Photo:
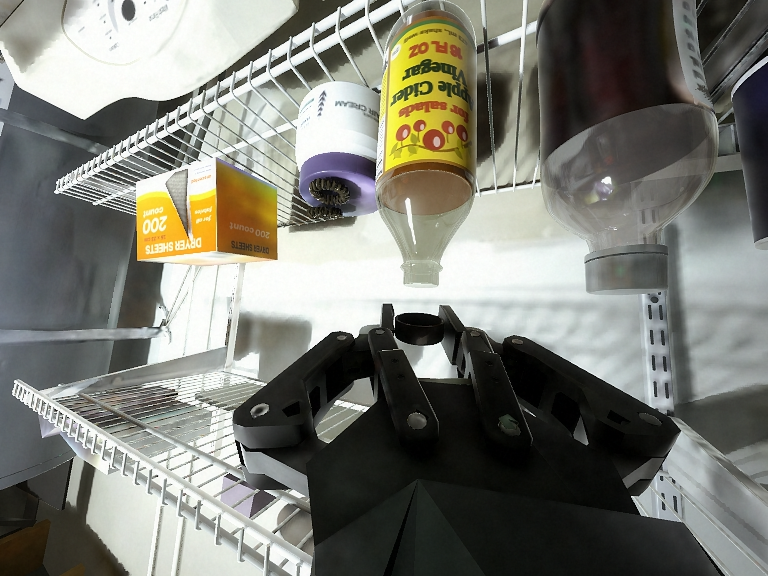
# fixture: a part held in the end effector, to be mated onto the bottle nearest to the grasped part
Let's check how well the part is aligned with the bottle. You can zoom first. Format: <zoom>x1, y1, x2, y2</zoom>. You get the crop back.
<zoom>370, 250, 470, 350</zoom>
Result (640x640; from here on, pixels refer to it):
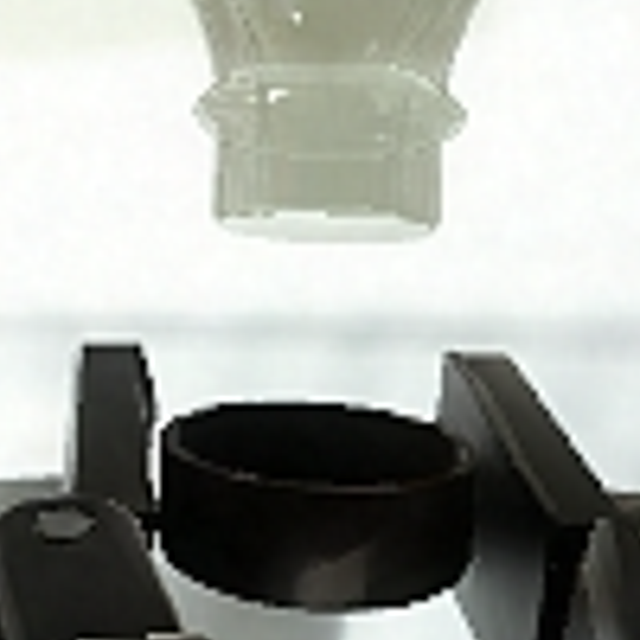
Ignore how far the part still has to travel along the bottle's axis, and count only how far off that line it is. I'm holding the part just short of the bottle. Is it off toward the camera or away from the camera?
It's off toward the camera.
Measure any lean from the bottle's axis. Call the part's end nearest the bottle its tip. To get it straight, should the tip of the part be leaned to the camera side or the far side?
Lean it 17° to the far side.
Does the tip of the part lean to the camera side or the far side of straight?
It leans to the camera side, by 17°.
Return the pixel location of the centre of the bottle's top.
[323, 231]
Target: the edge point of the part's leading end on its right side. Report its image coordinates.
[480, 451]
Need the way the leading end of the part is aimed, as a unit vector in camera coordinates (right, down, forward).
[0.03, -0.99, -0.16]
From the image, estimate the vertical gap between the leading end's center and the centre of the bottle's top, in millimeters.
22.4 mm
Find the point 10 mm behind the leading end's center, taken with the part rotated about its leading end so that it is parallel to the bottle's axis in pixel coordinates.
[312, 547]
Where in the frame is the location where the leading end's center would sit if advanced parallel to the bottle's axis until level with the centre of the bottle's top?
[326, 207]
